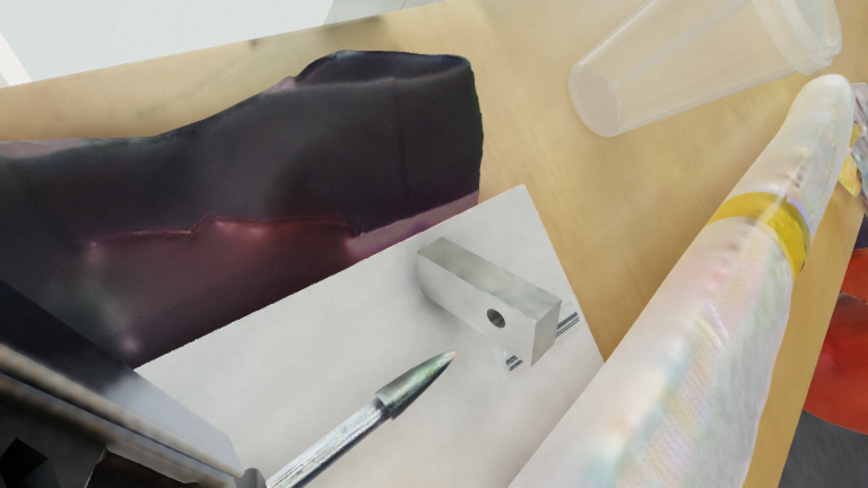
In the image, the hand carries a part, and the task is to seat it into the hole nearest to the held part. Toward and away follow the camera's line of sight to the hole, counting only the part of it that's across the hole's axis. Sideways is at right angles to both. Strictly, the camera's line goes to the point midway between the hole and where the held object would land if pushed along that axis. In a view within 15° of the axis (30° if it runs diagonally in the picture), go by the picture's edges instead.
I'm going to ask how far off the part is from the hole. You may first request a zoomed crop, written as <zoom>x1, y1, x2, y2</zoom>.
<zoom>400, 250, 600, 450</zoom>
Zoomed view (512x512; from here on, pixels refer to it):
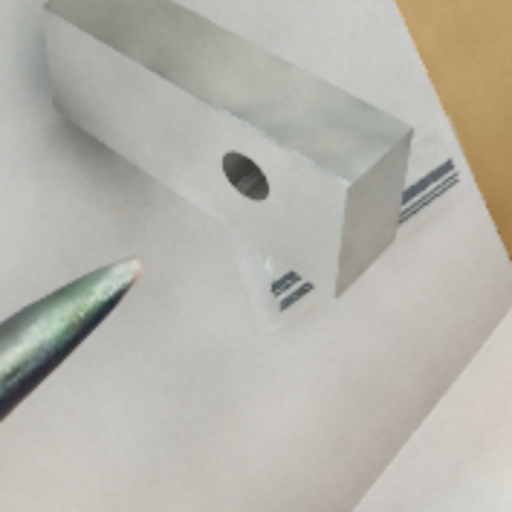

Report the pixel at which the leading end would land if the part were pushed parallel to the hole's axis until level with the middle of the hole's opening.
(232, 183)

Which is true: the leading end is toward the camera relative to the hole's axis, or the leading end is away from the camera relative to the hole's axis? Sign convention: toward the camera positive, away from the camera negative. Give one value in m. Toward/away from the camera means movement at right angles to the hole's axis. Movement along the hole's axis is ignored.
-0.004

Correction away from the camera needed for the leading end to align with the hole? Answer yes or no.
No

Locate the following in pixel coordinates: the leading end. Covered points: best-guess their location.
(138, 262)

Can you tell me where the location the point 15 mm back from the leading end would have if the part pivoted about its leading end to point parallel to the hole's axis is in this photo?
(56, 331)

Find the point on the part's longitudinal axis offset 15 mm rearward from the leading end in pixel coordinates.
(51, 332)

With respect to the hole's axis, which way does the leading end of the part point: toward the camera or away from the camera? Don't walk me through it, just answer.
Toward

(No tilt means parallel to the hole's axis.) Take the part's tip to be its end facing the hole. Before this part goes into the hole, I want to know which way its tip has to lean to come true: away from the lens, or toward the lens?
Away from the lens

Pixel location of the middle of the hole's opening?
(245, 176)

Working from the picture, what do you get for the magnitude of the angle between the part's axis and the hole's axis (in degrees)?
8°
